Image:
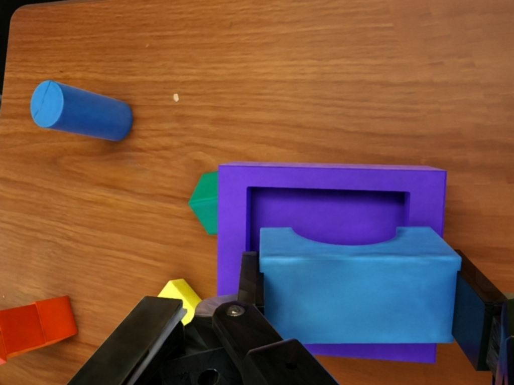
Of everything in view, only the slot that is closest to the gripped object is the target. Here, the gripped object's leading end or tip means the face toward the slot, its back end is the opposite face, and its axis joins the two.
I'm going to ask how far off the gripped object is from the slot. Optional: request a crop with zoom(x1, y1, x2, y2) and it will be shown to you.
zoom(194, 65, 514, 385)
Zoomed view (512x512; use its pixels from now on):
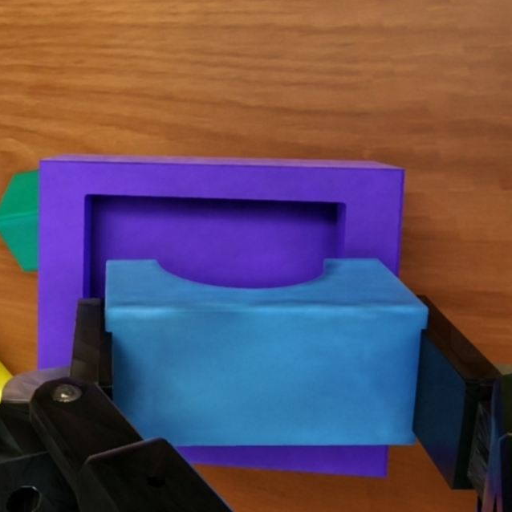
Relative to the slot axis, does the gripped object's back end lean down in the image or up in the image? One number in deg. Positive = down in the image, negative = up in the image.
8.4
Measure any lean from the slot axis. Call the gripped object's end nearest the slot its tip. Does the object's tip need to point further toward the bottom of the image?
Yes
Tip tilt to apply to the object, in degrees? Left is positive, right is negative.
-6.5°
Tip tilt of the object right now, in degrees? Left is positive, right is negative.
+6.5°
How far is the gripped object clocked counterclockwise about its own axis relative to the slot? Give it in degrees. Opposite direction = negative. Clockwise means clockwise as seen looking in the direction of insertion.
1.2
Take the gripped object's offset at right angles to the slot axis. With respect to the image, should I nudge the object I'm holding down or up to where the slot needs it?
up
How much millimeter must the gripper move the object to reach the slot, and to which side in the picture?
6.6 mm to the left
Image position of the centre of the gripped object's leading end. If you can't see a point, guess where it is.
(239, 318)
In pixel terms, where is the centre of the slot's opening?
(210, 260)
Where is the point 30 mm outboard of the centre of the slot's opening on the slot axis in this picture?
(211, 287)
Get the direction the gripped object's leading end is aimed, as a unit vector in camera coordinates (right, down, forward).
[0.01, -0.25, 0.97]
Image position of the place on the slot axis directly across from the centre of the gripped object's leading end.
(211, 269)
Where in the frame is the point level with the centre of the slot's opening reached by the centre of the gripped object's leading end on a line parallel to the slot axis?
(237, 307)
